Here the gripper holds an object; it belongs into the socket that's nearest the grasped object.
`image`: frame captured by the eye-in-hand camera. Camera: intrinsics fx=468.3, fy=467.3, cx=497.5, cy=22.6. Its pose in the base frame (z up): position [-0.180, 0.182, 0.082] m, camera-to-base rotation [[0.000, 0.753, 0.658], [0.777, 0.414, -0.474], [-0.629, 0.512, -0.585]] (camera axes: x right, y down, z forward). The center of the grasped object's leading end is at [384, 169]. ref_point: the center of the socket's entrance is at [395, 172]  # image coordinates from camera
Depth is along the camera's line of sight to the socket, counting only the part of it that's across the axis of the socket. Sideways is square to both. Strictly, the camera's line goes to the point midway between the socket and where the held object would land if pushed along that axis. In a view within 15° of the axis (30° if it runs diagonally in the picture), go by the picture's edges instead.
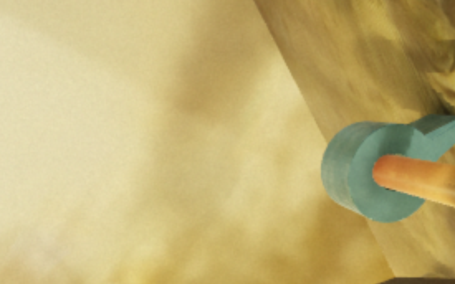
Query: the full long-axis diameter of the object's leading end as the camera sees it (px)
30 px
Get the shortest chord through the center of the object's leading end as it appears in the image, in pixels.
25 px
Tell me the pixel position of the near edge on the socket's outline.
[379, 168]
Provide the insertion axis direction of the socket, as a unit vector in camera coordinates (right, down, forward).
[-0.61, 0.13, 0.78]
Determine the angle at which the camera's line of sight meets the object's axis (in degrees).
27°
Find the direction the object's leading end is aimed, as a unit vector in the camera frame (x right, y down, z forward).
[-0.63, 0.14, 0.76]
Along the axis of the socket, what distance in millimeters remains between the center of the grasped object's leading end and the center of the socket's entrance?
0 mm
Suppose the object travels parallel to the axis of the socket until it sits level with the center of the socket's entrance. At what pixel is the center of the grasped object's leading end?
[384, 169]
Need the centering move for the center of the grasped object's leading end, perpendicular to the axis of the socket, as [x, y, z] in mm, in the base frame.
[3.1, 2.4, -3.0]
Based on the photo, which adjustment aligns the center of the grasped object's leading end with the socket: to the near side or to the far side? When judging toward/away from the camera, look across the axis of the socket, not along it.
Far side
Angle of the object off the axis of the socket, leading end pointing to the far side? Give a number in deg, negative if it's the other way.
-1
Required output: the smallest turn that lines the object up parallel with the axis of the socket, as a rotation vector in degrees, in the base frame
[1, 1, 0]
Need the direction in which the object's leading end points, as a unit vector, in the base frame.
[0.61, -0.79, 0.02]
